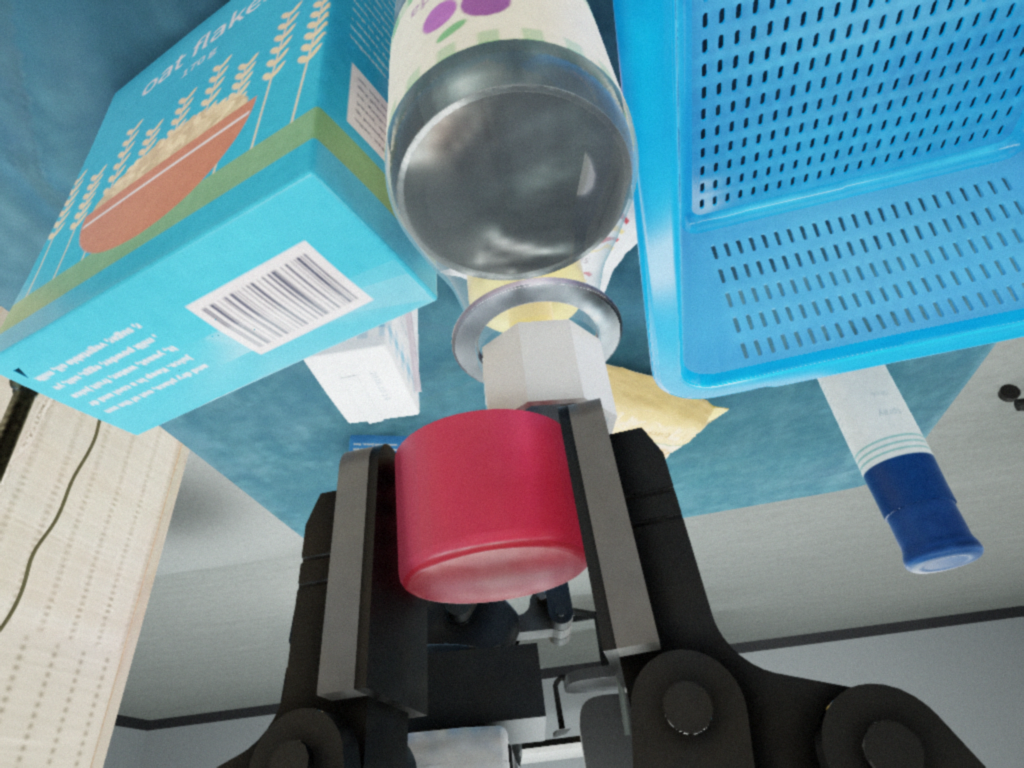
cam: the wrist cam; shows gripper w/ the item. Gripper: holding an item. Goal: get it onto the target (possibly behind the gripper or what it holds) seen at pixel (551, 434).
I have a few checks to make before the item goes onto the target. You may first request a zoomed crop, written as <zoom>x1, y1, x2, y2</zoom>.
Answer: <zoom>230, 190, 730, 690</zoom>
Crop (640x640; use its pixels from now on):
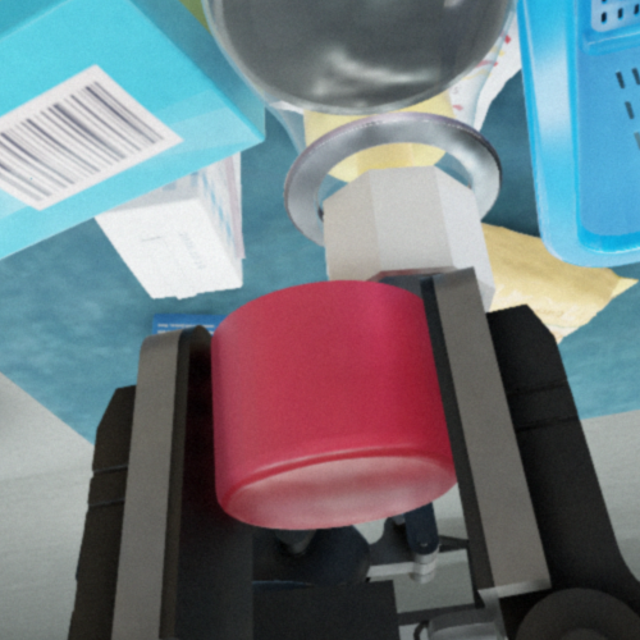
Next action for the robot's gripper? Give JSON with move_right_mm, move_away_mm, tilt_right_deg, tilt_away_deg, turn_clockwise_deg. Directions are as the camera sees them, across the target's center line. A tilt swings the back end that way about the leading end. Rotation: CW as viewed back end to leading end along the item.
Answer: {"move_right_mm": 12.2, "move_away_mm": 4.9, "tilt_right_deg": -2, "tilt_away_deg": -1, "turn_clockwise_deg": 0}
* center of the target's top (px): (411, 312)
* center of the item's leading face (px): (324, 339)
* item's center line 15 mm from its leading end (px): (337, 449)
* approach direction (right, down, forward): [-0.09, -0.82, 0.57]
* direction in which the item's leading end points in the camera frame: [-0.13, -0.83, 0.55]
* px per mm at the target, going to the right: 7.1
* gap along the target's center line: 5.3 mm
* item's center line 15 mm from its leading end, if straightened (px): (332, 448)
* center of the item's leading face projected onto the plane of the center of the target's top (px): (321, 305)
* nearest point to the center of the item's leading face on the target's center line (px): (416, 346)
